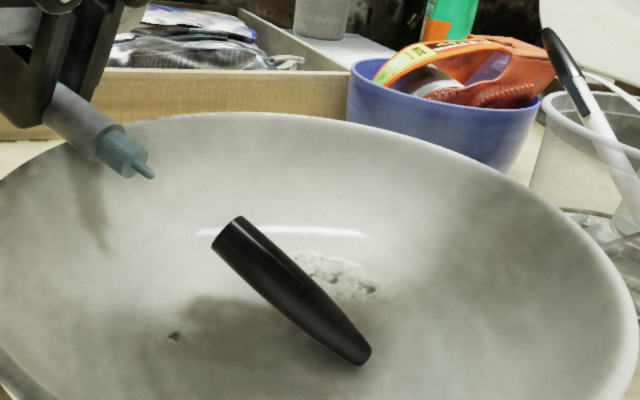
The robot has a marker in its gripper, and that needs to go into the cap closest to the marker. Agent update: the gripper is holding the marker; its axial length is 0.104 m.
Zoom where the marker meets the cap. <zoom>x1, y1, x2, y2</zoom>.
<zoom>50, 80, 280, 310</zoom>
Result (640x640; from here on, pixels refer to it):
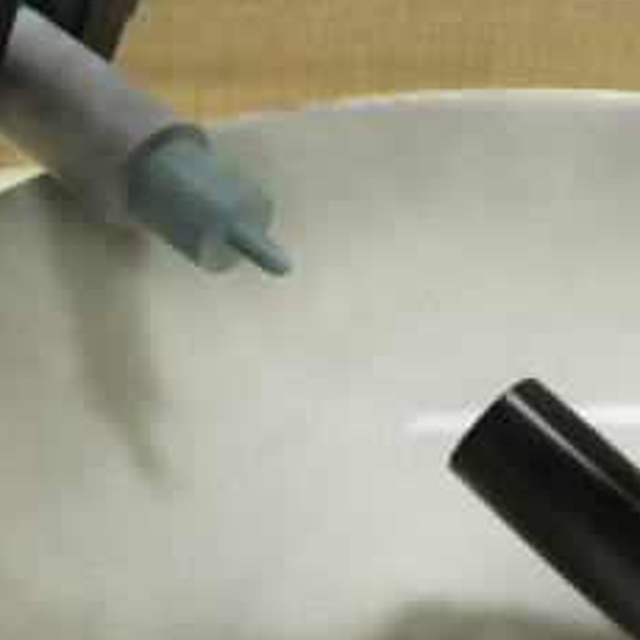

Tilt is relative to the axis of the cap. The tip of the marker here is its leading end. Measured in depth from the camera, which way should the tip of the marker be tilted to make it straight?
Away from the camera

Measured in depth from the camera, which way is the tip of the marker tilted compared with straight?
Toward the camera

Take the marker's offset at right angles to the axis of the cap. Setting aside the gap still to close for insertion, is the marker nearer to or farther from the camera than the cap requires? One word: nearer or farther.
nearer

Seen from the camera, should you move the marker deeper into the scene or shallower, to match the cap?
Deeper

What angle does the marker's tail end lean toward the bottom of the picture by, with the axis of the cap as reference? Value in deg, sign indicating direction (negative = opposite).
6
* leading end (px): [289, 271]
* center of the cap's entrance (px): [490, 422]
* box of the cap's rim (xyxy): [451, 381, 529, 462]
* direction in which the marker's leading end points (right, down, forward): [0.81, 0.56, -0.16]
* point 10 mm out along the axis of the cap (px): [417, 355]
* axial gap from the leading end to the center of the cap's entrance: 23 mm
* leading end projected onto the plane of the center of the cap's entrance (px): [466, 432]
